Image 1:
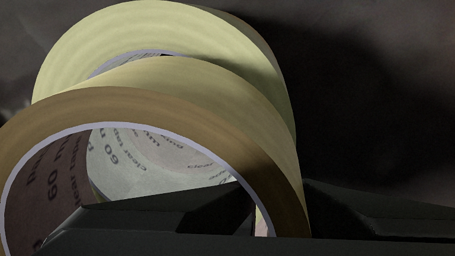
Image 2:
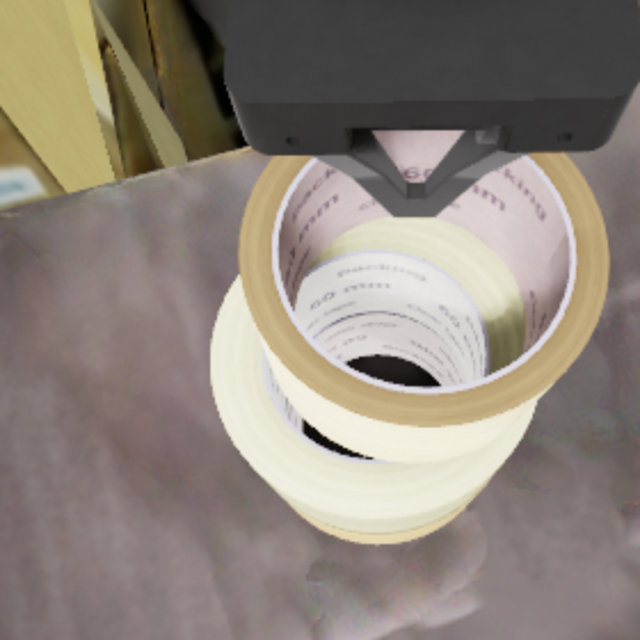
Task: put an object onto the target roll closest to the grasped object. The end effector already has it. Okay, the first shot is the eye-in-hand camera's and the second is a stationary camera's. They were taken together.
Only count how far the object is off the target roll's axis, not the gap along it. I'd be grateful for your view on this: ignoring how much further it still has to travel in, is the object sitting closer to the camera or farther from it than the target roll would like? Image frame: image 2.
farther
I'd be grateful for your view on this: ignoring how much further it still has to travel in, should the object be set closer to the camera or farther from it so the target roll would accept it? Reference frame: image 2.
closer
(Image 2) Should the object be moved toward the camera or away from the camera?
toward the camera
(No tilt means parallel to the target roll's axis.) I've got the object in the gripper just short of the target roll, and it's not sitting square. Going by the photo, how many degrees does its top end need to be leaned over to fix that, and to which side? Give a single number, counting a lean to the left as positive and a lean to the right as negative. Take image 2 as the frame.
2°
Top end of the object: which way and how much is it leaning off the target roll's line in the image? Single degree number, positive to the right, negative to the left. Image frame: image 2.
2°
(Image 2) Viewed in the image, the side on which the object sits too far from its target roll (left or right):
Right
